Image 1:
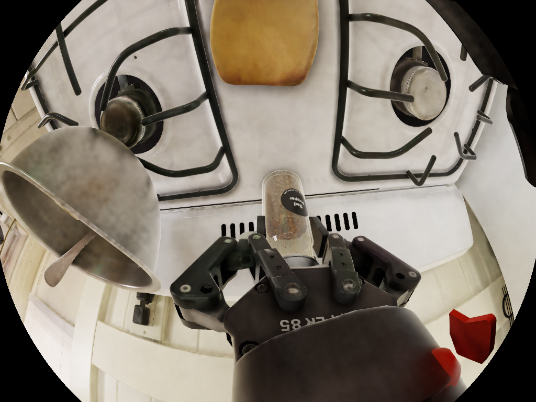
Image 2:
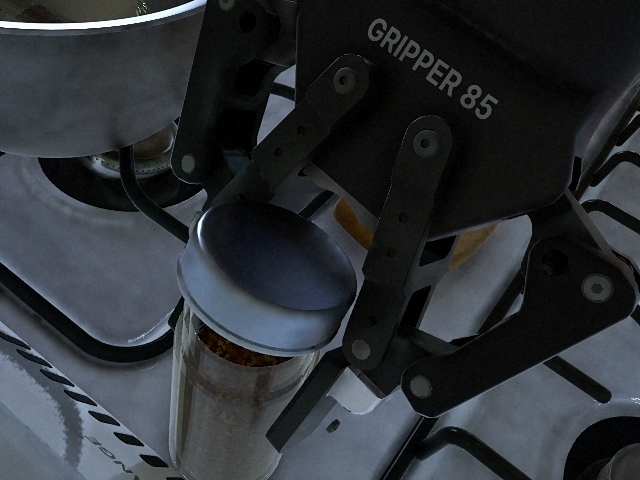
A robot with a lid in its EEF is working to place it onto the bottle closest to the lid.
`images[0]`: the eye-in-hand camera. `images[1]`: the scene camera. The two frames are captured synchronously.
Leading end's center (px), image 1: [291, 274]

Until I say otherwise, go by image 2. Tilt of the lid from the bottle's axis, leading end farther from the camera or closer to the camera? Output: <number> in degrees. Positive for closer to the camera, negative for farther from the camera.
16

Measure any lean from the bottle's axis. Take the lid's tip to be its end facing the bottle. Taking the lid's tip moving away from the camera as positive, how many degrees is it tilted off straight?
-16°
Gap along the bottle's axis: 9.5 mm

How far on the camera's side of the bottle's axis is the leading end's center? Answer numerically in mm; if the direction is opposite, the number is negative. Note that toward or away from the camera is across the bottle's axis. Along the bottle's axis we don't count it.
0.3

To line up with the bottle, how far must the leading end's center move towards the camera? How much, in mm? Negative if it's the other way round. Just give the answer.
-0.3
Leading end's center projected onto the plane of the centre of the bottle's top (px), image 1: [290, 263]

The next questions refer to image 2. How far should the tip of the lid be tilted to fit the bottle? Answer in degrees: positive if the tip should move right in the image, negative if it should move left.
+12°

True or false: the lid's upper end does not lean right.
false
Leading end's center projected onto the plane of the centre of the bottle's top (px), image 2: [256, 310]
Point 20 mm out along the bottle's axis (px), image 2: [264, 265]
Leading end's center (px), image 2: [260, 290]
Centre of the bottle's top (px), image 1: [289, 263]
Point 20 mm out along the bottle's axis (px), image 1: [292, 286]
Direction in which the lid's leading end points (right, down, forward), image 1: [-0.04, -0.48, 0.88]
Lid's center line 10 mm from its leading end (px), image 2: [275, 262]
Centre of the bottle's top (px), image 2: [255, 309]

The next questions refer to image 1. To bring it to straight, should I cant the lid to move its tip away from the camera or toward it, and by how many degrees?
Tip toward the camera, 19°

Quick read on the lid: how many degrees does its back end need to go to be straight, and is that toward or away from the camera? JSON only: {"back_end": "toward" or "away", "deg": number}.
{"back_end": "away", "deg": 19}
